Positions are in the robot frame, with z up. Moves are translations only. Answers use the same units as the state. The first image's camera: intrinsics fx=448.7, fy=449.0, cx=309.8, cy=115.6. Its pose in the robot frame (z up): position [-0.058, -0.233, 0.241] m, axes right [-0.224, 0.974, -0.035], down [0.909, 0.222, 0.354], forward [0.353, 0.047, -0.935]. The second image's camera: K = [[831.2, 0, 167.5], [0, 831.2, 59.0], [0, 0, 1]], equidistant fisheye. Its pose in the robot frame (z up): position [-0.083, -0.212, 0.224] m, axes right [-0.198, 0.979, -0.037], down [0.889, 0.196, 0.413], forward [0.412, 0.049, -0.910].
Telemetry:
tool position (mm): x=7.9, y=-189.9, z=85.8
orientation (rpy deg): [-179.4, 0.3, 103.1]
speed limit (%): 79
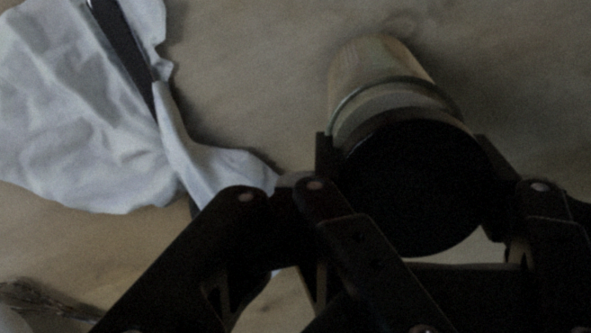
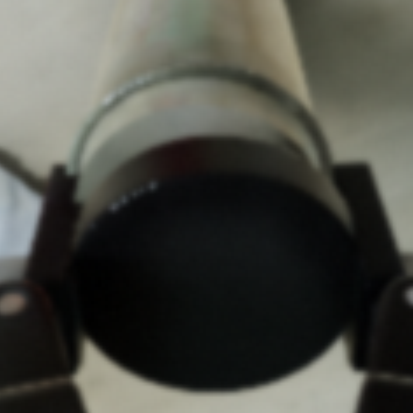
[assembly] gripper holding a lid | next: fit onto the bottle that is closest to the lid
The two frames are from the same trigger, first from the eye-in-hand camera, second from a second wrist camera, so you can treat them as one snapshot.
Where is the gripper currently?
x=7.9, y=-189.9, z=85.8

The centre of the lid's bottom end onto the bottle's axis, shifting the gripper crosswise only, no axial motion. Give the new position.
x=3.1, y=-193.8, z=85.8

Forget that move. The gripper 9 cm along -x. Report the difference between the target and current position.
x=-90.0, y=0.0, z=0.0
